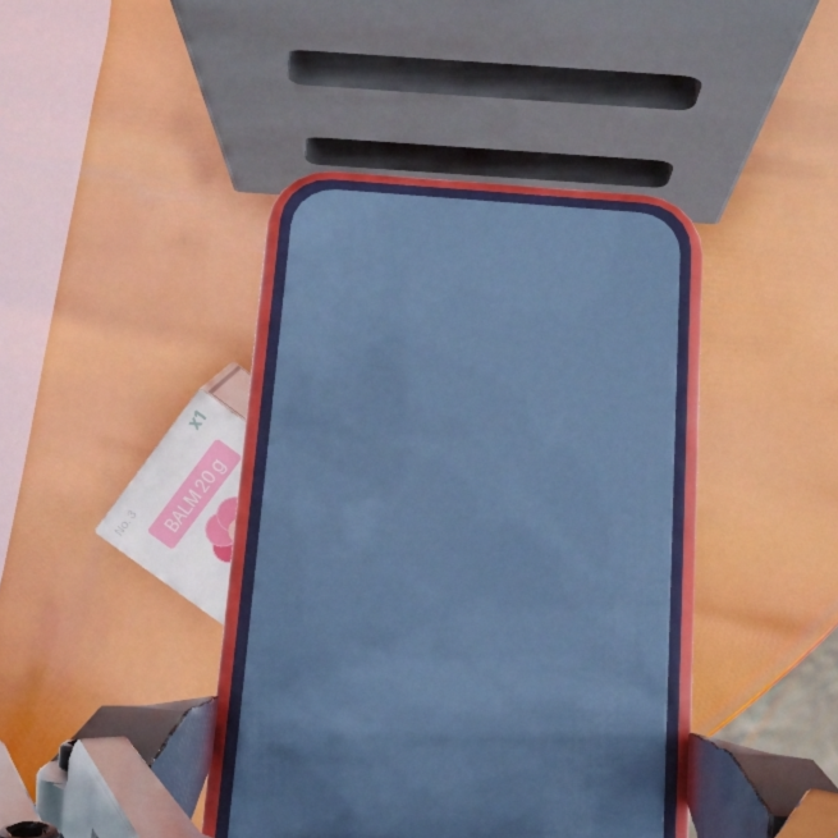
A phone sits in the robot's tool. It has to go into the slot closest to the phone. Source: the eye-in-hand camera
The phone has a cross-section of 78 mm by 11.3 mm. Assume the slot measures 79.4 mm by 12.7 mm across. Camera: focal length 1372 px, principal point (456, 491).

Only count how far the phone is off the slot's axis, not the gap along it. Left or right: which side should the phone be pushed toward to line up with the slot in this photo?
left

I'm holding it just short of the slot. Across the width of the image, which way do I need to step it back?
To the left.

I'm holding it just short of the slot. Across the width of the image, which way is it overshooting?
To the right.

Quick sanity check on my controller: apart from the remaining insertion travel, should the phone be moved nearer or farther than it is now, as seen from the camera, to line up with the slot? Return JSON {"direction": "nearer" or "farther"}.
{"direction": "farther"}

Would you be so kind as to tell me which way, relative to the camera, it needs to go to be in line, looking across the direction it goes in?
Away from the camera
